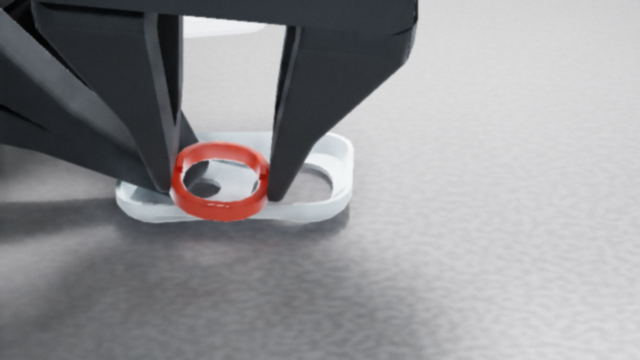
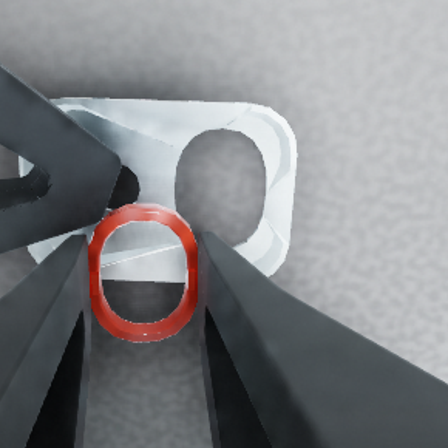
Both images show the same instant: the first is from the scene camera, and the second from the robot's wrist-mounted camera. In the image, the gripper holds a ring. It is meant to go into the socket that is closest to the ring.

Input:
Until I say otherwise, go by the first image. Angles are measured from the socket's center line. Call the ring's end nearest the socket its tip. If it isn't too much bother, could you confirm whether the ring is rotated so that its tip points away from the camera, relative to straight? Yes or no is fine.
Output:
Yes

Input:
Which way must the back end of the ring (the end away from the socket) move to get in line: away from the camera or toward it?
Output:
Away from the camera

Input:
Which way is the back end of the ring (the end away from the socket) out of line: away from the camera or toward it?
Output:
Toward it

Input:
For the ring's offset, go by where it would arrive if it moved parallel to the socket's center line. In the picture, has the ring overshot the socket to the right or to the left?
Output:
It has overshot to the left.

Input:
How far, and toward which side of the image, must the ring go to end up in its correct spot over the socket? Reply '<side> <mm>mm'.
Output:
right 3.9mm

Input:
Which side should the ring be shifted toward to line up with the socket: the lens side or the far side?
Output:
the far side

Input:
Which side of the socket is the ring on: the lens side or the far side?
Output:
the lens side

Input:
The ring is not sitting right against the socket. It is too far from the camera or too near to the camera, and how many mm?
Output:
Too near to the camera, by 14.3 mm.

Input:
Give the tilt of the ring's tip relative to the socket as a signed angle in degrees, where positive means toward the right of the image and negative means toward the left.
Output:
-7°

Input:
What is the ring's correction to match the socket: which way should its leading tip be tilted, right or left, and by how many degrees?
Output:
Right, 7 degrees

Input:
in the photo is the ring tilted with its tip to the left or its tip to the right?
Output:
left
